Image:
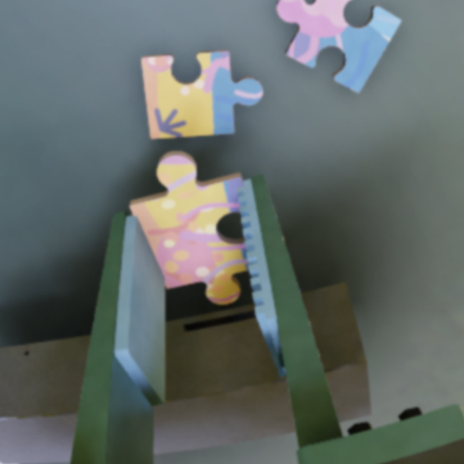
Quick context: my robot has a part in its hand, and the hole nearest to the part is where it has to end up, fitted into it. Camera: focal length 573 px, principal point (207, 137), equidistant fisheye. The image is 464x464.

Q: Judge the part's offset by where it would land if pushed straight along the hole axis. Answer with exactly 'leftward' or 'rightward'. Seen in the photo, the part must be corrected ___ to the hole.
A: leftward
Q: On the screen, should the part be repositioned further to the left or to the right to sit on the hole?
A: It should be repositioned further to the left.
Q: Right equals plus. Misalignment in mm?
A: 2.6 mm
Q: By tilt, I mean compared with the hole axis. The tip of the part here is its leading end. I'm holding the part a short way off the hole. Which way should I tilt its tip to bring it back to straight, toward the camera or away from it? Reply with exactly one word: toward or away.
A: away
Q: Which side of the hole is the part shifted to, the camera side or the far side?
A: The camera side, 9.8 mm.
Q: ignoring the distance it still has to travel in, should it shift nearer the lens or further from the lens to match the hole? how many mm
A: further from the lens, 9.8 mm
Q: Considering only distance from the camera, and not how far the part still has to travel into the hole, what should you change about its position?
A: Move it farther from the camera
